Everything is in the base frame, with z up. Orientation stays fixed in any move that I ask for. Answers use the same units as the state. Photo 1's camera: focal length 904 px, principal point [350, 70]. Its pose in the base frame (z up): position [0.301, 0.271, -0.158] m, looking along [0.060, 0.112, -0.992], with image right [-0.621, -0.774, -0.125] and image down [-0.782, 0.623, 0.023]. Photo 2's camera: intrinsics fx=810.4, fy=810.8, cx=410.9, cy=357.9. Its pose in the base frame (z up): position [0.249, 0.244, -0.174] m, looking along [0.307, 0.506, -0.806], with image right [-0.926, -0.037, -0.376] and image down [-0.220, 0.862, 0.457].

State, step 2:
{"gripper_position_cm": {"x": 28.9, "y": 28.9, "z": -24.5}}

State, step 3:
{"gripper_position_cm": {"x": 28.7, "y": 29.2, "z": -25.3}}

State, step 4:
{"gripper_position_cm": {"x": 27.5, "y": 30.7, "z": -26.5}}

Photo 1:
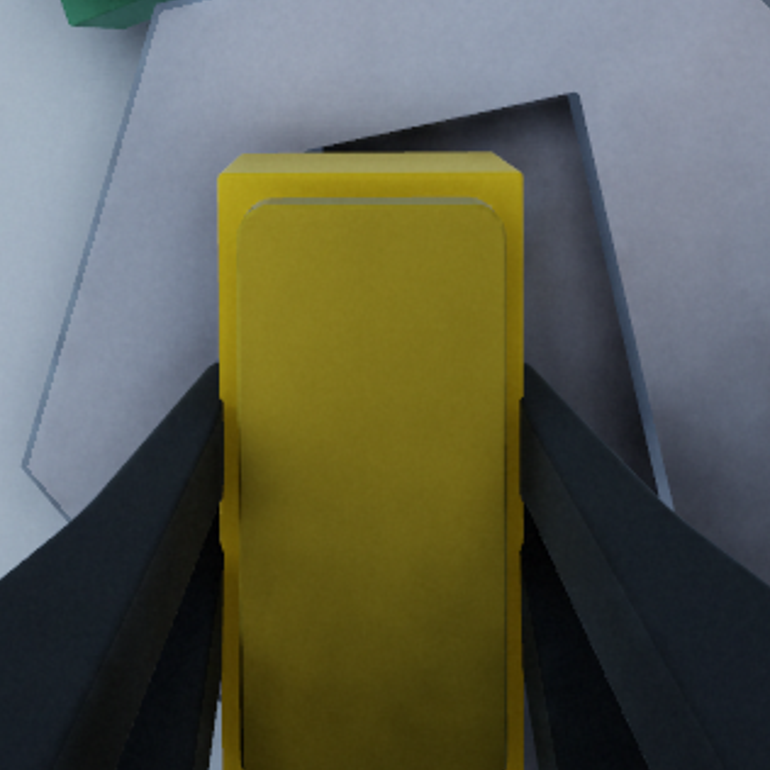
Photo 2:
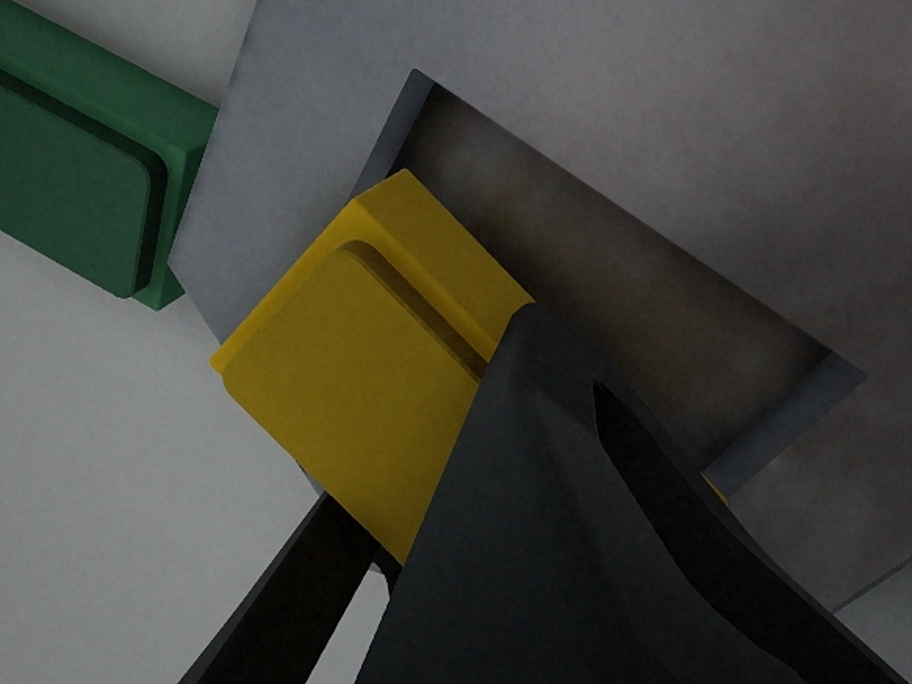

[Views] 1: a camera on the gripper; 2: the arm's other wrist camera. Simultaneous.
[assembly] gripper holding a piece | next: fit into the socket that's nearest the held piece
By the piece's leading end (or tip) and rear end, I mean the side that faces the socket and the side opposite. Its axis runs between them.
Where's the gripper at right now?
{"x": 27.5, "y": 30.7, "z": -26.5}
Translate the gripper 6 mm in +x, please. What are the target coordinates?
{"x": 28.1, "y": 30.7, "z": -26.5}
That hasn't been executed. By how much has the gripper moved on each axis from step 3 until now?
{"x": -1.2, "y": 1.5, "z": -1.2}
